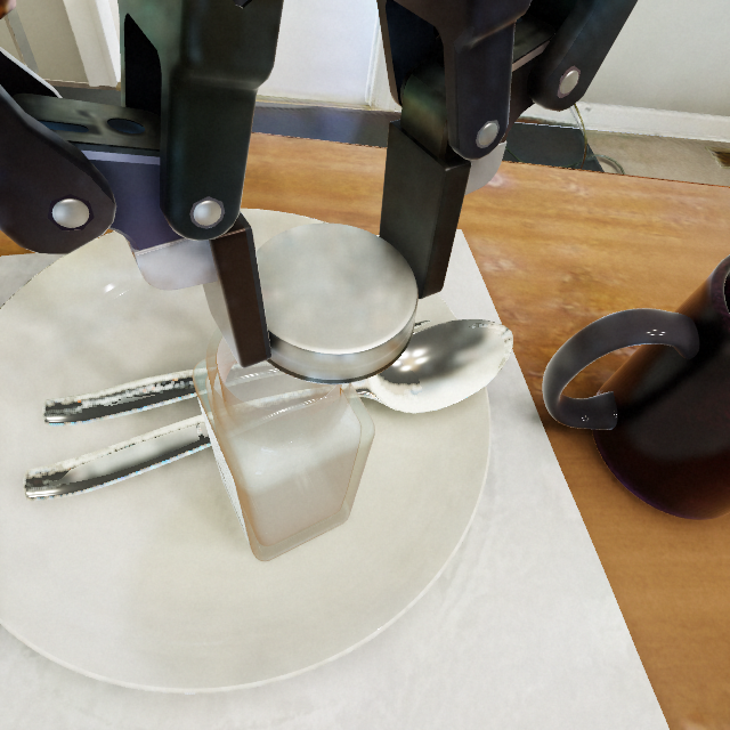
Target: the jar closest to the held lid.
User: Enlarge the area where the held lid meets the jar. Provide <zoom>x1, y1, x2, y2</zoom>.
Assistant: <zoom>100, 130, 470, 500</zoom>
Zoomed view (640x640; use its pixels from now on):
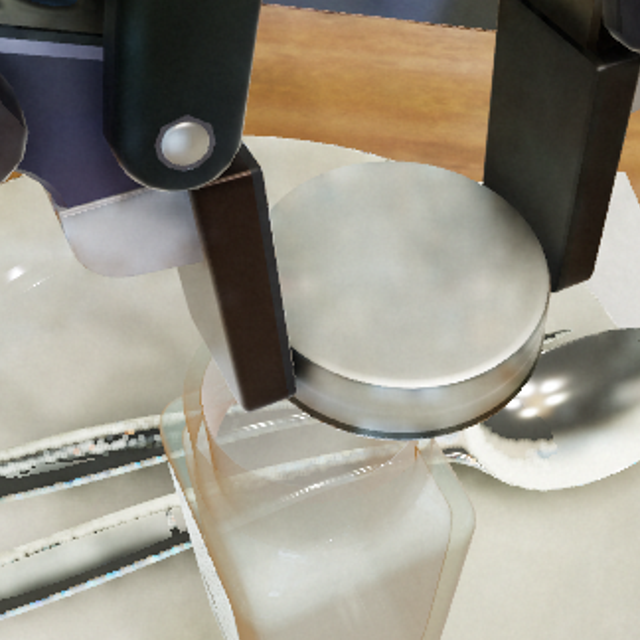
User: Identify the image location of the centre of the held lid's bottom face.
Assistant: (397, 315)
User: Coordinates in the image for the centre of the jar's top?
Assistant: (314, 388)
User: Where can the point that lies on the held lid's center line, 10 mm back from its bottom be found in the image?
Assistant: (401, 270)
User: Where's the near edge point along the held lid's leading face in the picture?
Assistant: (396, 443)
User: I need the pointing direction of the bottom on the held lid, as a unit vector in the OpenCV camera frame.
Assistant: [-0.12, 0.54, 0.83]
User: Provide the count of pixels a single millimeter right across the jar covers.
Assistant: 6.9
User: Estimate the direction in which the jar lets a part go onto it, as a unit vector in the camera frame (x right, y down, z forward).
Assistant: [-0.12, 0.54, 0.83]
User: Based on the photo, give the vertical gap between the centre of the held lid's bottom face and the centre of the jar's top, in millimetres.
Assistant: 6.3 mm
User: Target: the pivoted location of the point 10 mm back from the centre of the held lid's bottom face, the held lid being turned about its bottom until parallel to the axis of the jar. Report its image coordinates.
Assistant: (401, 270)
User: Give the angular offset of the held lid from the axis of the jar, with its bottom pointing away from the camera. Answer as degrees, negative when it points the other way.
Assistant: 0
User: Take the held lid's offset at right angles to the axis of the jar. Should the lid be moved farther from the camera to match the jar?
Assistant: No
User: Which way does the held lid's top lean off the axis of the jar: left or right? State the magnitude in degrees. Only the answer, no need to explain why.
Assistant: 0°
